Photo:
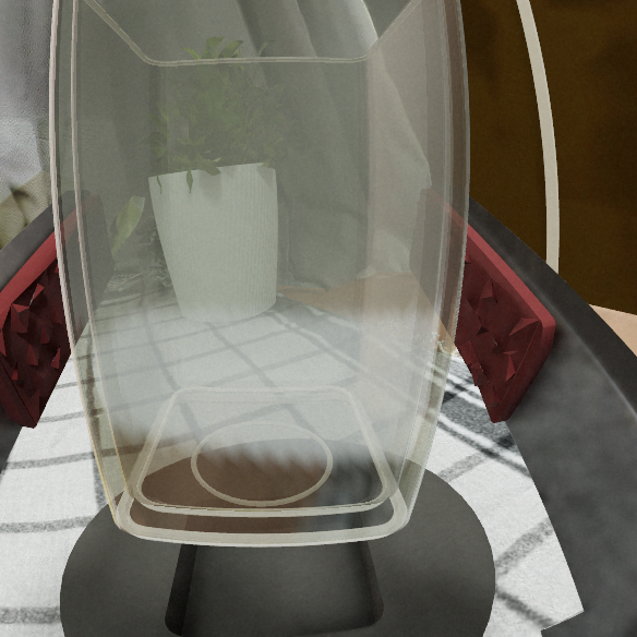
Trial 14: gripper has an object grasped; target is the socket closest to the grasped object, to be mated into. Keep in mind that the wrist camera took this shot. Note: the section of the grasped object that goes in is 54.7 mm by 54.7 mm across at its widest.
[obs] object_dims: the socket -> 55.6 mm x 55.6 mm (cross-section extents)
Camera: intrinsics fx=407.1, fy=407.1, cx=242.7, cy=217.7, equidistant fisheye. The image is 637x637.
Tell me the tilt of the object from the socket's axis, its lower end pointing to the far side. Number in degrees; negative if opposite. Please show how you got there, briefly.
Lower end at [262, 460]
50 mm back along its center line: [260, 237]
If it were straight, that would be at [233, 240]
The difference has a component of 0.6 px to the far side
At about 0.86 px/mm, that's 0.6 / 0.86 = 0.7 mm
Its back end leans asin(0.7 / 50) = 1° that way, so its lower end points to the near side
So: -1

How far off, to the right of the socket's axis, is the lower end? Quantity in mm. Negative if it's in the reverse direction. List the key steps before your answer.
Lower end at [262, 460], socket at [272, 558]
Gap along the axis ≈ 44.7 mm
Pushed straight in, it lands at [276, 569]
Its miss has a component of 2.8 px right
Scale that way ≈ 3.55 px/mm
Offset = 2.8 / 3.55 = 0.8 mm
So: 0.8

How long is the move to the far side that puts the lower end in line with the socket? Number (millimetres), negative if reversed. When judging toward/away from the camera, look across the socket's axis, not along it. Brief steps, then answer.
Lower end at [262, 460], socket at [272, 558]
Gap along the axis ≈ 44.7 mm
Pushed straight in, it lands at [276, 569]
Its miss has a component of 10.6 px to the near side
Scale that way ≈ 2.56 px/mm
Offset = 10.6 / 2.56 = 4.1 mm
So: 4.1

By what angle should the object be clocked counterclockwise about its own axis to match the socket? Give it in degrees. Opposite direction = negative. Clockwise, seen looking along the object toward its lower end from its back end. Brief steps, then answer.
Across its lower end, its midline runs from [143, 454] to [380, 453]
Matched to the socket, that would run from [143, 454] to [380, 453]
So it's rolled about 0°
So: 0

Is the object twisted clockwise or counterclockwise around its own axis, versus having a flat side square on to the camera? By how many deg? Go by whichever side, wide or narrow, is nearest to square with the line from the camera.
0 degrees

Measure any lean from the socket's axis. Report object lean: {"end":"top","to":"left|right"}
{"end":"top","to":"right"}

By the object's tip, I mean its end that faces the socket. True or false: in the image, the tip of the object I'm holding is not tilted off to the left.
False

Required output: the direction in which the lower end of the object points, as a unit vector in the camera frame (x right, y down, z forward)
[0.02, 1.00, 0.08]

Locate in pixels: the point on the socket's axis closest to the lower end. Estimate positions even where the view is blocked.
[257, 449]
